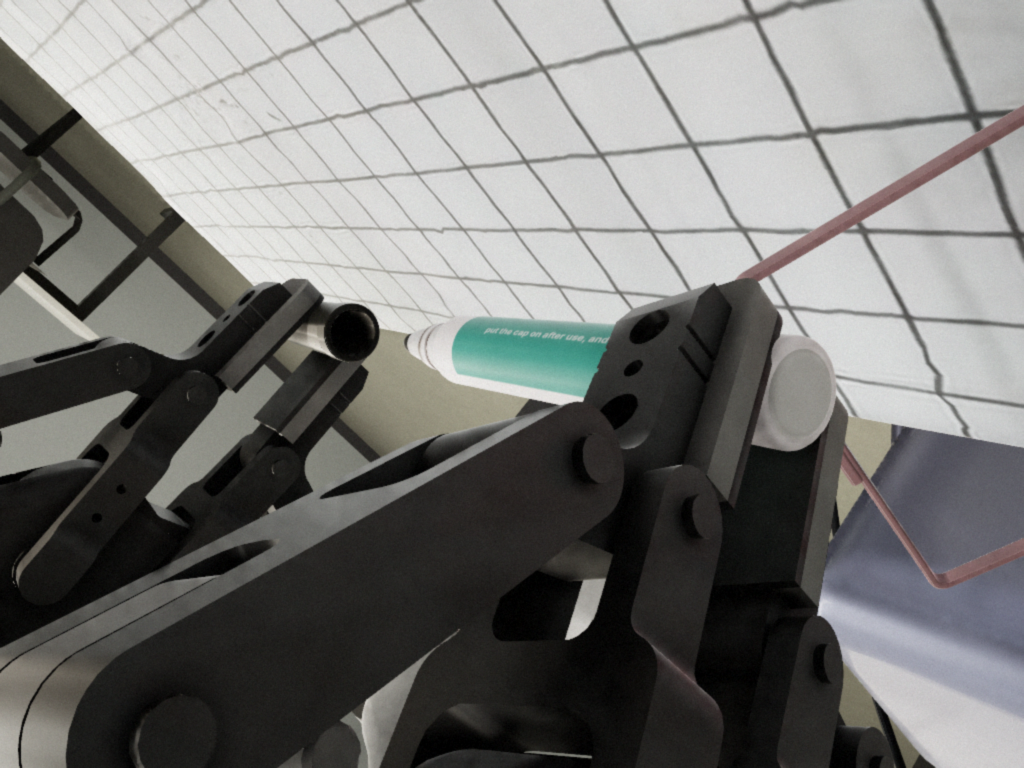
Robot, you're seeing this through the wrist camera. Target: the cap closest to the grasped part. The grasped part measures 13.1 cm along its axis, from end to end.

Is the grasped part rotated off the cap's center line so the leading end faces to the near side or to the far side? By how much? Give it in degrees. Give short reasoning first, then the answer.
Leading end at (405, 342)
50 mm back along its center line: (504, 355)
If it were straight, that would be at (505, 361)
The difference has a component of 1.7 px to the near side
At about 3.95 px/mm, that's 1.7 / 3.95 = 0.4 mm
Its tail end leans asin(0.4 / 50) = 0° that way
=> 0°
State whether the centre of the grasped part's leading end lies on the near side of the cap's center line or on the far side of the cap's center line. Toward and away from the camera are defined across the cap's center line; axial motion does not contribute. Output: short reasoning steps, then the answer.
Leading end at (405, 342), cap at (353, 333)
Gap along the axis ≈ 16.9 mm
Pushed straight in, it lands at (379, 336)
Its miss has a component of 26.8 px to the far side
Scale that way ≈ 3.4 px/mm
Offset = 26.8 / 3.4 = 7.9 mm
=> far side
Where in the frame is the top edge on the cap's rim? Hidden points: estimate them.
(357, 309)
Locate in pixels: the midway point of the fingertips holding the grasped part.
(735, 388)
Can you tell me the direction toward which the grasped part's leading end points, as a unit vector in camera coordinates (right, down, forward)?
[-0.52, -0.09, 0.85]
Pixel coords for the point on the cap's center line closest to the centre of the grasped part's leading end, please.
(378, 338)
